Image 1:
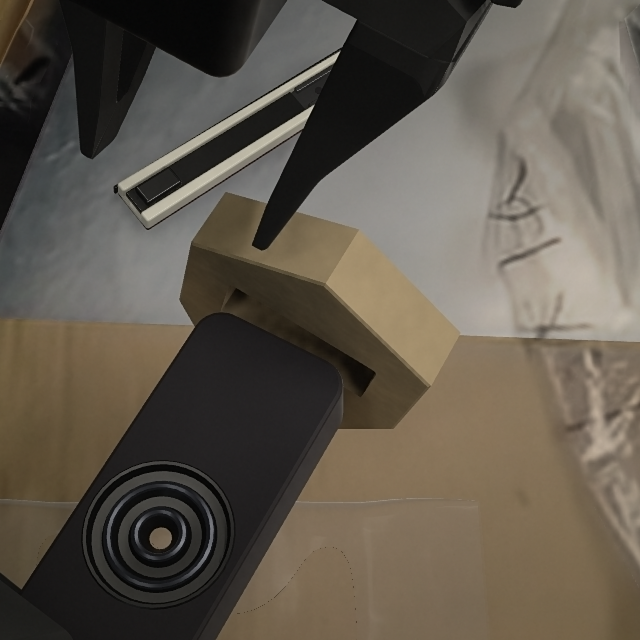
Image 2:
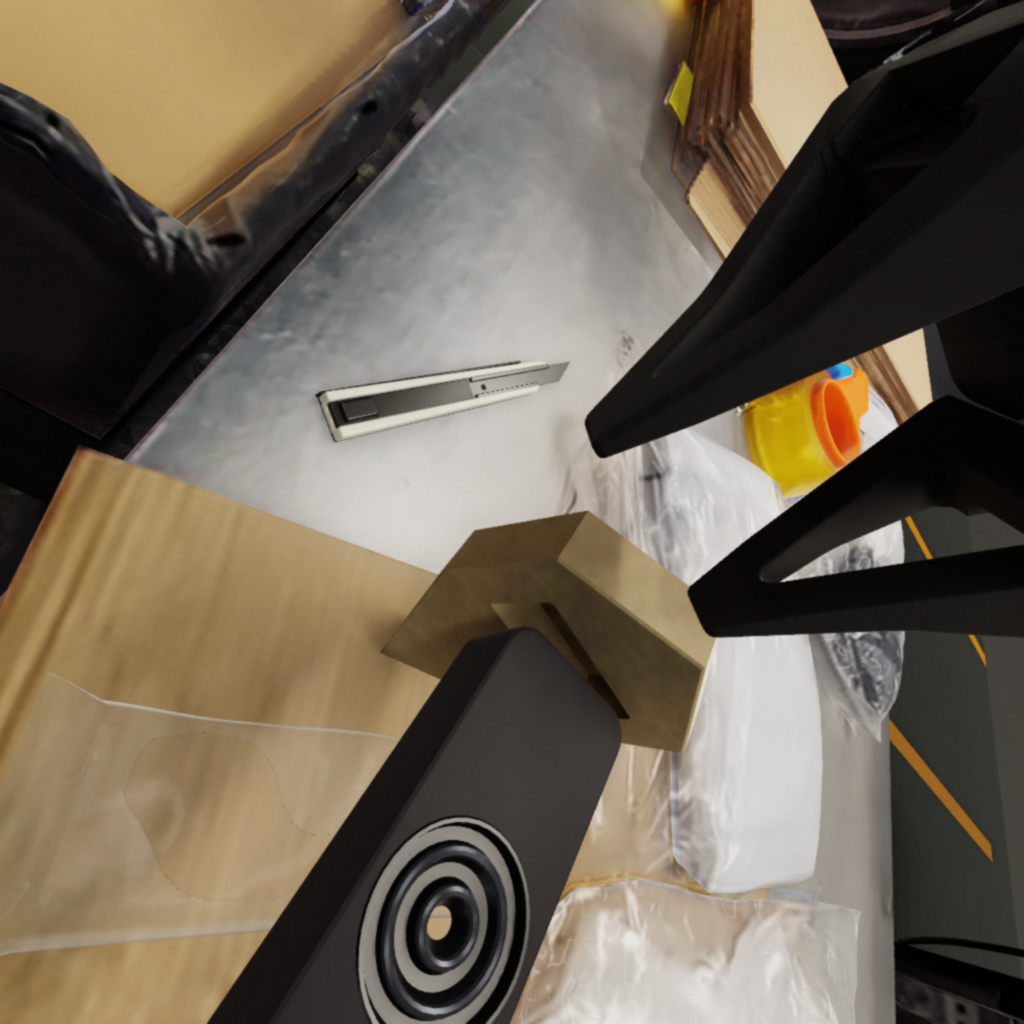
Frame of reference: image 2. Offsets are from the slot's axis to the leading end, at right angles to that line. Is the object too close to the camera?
Yes.
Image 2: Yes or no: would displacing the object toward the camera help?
No
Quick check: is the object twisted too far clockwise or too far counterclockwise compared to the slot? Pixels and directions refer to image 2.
counterclockwise
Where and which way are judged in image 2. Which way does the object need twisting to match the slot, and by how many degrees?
Clockwise, 12°
